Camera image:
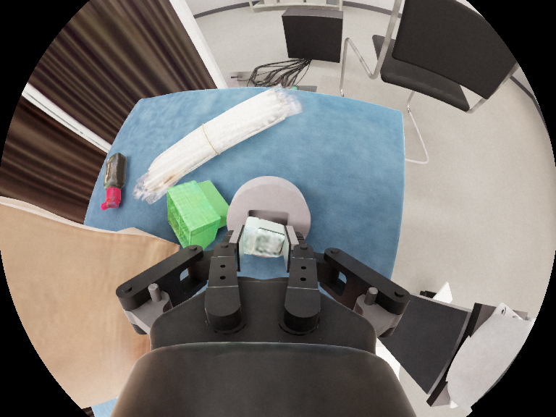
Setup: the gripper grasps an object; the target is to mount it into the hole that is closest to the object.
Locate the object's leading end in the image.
(263, 232)

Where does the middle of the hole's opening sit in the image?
(268, 224)

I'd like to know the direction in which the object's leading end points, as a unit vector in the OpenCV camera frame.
[-0.05, -0.36, 0.93]

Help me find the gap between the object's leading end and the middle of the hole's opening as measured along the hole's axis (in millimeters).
12.5 mm

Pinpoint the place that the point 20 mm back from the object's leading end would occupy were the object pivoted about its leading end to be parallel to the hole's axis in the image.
(263, 245)

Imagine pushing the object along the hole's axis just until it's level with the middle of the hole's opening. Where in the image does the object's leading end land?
(263, 224)

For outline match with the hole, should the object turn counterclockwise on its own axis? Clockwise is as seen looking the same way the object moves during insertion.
Yes

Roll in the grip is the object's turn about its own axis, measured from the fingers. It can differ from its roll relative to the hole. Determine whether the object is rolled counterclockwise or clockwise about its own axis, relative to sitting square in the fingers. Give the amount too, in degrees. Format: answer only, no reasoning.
Clockwise, 11 degrees

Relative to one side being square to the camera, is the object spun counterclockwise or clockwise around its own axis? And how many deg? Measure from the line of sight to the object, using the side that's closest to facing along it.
Clockwise, 11 degrees

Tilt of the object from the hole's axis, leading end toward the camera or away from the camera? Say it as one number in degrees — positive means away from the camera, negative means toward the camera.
+4

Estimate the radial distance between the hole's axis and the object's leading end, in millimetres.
4.4 mm
